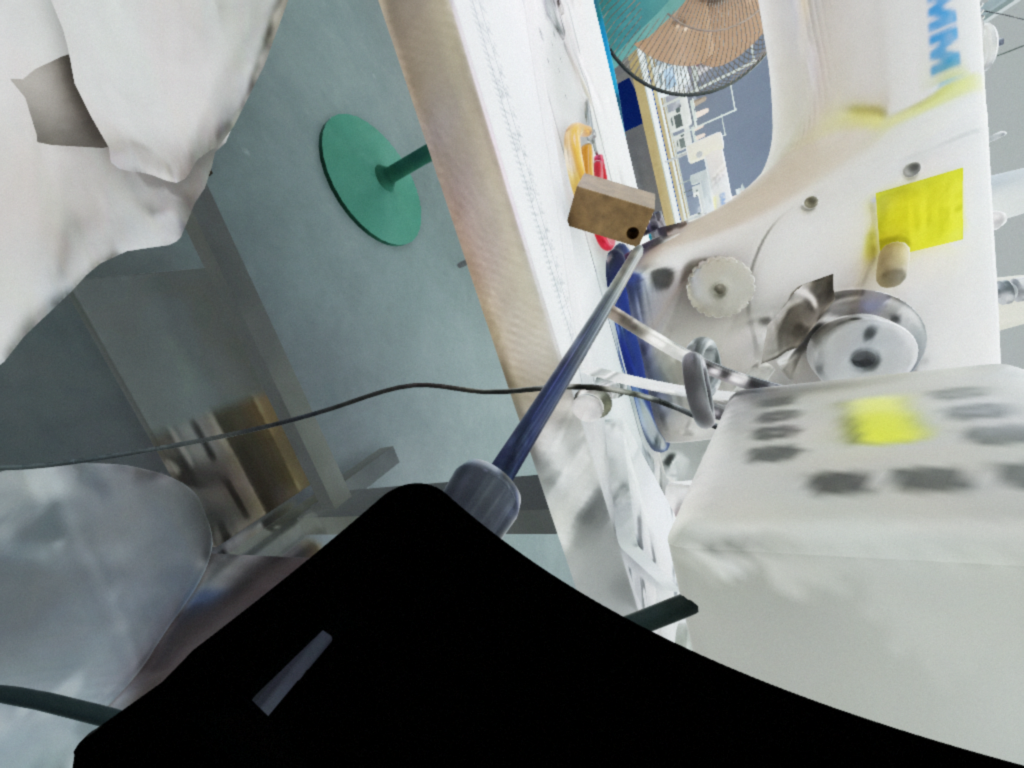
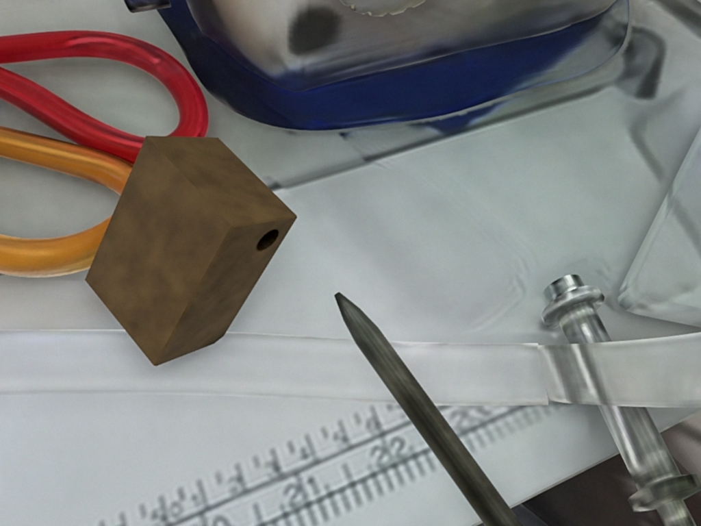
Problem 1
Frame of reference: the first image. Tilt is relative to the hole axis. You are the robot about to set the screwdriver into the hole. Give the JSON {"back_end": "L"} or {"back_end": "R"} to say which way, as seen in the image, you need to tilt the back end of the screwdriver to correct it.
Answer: {"back_end": "R"}
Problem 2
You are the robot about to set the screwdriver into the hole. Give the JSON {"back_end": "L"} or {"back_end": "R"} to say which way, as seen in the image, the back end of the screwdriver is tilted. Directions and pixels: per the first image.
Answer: {"back_end": "L"}
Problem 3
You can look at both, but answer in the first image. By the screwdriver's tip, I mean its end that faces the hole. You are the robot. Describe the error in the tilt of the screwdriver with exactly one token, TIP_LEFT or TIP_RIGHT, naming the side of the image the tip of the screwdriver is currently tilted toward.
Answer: TIP_RIGHT
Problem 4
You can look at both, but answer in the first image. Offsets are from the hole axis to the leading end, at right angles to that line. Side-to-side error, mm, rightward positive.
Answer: 5.6 mm
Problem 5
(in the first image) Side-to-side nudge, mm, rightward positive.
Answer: -5.6 mm
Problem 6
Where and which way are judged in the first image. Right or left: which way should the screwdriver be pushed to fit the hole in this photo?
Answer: It should be pushed to the left.
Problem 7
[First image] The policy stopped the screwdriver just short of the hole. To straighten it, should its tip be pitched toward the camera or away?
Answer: Its tip should be pitched toward the camera.
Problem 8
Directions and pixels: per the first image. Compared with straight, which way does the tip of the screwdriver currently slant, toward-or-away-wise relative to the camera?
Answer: Away from the camera
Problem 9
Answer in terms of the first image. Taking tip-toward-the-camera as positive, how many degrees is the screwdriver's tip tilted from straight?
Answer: -4 degrees
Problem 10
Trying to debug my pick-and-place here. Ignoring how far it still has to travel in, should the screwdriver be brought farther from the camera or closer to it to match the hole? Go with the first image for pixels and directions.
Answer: Farther
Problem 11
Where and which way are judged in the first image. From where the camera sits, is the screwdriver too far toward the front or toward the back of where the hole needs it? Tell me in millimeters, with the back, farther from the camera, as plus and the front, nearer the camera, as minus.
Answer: -1.1 mm
